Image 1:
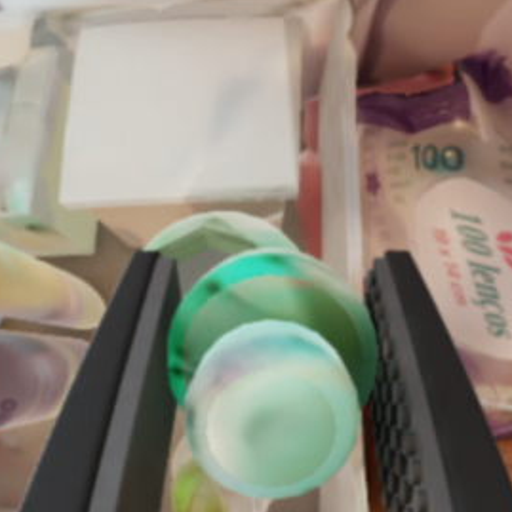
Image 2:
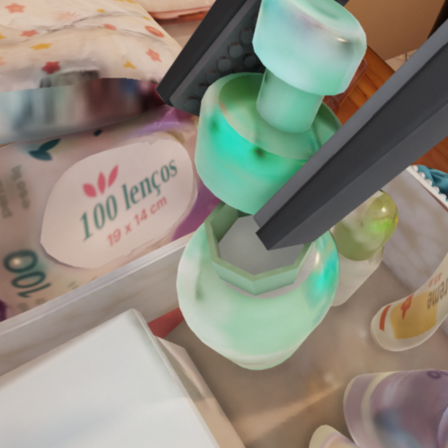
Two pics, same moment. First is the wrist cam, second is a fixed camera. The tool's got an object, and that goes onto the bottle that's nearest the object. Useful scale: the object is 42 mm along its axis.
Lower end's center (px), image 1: (272,337)
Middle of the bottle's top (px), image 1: (207,294)
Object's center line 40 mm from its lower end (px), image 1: (271,423)
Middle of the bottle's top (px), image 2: (262,227)
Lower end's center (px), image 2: (265,166)
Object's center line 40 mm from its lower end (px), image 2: (319,20)
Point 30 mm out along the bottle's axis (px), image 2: (259,155)
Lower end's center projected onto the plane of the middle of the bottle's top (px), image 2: (265,178)
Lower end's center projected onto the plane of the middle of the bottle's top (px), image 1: (271,338)

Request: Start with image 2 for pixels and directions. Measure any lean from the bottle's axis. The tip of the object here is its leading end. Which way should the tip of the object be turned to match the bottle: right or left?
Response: Right

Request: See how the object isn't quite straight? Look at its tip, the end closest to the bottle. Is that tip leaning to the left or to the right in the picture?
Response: Left

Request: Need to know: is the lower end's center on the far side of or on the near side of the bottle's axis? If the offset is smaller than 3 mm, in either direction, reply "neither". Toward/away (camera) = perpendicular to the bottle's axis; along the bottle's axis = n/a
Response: Far side

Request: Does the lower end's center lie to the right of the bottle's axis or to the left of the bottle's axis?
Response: Right

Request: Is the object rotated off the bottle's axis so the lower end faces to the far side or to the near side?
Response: Near side

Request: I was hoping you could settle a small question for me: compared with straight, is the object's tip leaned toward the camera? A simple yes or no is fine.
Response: Yes

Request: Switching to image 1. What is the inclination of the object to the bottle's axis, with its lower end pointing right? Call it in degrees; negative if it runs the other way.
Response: 1.5

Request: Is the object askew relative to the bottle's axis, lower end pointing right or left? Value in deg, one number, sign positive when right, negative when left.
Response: 1.5
